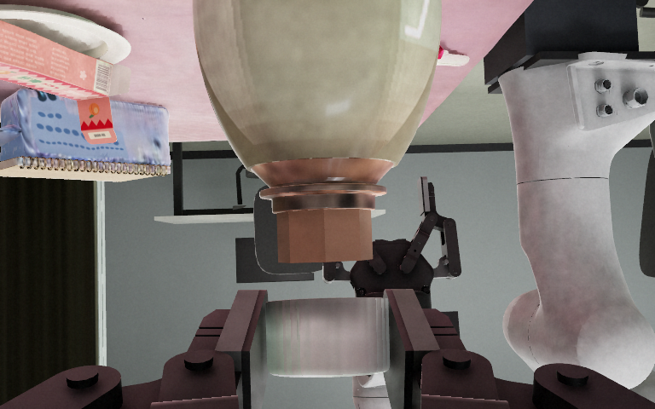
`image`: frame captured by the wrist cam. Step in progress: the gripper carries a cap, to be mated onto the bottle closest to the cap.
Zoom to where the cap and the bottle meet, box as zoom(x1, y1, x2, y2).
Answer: zoom(250, 229, 430, 409)
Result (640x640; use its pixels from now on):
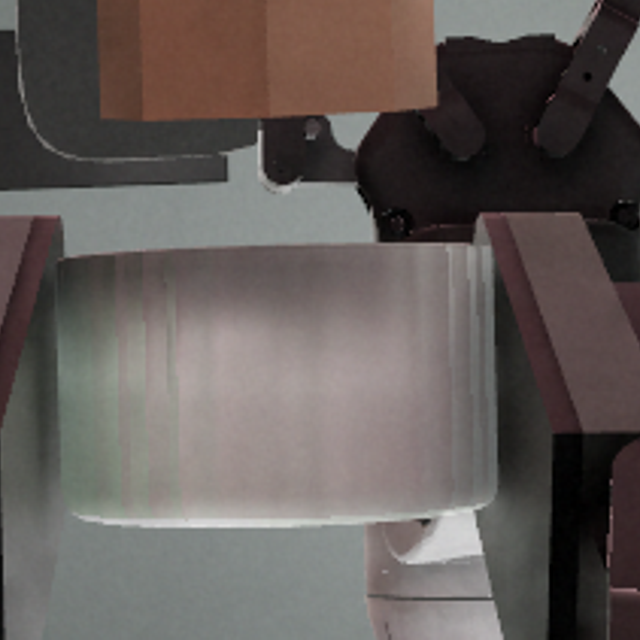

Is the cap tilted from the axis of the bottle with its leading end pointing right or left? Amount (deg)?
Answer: 0 degrees

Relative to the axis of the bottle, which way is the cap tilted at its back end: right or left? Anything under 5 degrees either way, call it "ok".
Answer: ok

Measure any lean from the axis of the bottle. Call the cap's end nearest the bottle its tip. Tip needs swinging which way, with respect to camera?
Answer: Toward the camera.
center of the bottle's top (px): (270, 113)
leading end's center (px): (275, 253)
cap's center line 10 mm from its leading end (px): (279, 410)

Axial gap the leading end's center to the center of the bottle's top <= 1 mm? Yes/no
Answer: no
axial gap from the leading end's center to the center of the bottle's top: 8.9 mm
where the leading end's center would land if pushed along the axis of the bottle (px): (270, 117)
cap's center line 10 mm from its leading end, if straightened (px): (280, 408)
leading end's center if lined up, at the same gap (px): (274, 241)
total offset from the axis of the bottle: 10.4 mm
